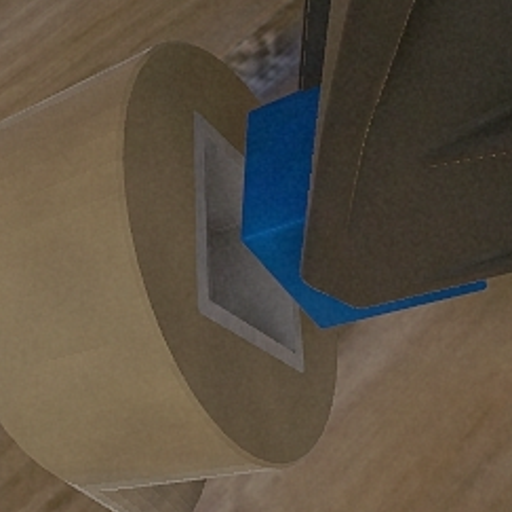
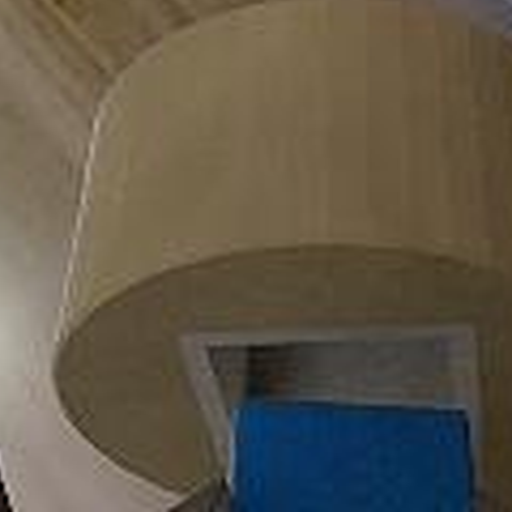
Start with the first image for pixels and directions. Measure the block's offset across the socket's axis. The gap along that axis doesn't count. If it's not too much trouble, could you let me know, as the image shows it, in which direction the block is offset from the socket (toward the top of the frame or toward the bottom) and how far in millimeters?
Toward the top of the frame, 2.4 mm

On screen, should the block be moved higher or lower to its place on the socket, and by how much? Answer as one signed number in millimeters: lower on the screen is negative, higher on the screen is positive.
-2.4 mm

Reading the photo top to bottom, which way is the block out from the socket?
Toward the top

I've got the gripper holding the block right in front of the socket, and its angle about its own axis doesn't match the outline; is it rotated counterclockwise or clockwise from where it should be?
It's rotated 11.6° clockwise from where it should be.

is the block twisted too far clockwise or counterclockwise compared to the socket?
clockwise

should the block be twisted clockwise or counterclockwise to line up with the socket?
counterclockwise

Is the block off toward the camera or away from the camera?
toward the camera

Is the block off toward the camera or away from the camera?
toward the camera

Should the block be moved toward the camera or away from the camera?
away from the camera
